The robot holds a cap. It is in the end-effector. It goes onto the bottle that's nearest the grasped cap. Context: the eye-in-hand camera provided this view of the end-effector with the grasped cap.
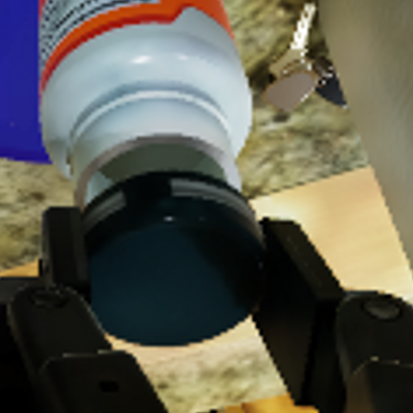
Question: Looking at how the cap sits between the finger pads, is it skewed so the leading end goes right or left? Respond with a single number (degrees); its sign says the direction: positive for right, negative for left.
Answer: 0
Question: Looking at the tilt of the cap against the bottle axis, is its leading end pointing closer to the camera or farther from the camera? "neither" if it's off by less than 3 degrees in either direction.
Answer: farther
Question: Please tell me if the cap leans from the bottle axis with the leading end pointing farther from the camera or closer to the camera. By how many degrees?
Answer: farther, 4 degrees
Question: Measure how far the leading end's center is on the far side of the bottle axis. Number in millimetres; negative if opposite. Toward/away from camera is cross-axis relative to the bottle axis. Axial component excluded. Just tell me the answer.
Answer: 0.6
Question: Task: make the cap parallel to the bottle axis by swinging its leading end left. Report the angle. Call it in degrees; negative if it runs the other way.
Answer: 0
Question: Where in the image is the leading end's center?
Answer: [164, 240]
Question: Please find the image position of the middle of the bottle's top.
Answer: [156, 196]
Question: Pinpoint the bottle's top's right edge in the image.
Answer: [241, 183]
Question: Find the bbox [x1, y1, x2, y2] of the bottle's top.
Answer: [73, 133, 241, 250]
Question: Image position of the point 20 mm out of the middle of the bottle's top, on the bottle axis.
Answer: [167, 266]
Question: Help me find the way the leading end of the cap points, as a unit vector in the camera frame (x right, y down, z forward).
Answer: [0.01, -0.66, 0.75]
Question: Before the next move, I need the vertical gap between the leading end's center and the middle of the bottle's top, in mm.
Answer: 12.3 mm
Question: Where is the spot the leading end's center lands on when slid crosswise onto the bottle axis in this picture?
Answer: [162, 238]
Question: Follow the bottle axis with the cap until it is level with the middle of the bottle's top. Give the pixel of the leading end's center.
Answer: [157, 197]
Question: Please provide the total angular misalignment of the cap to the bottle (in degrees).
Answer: 4 degrees
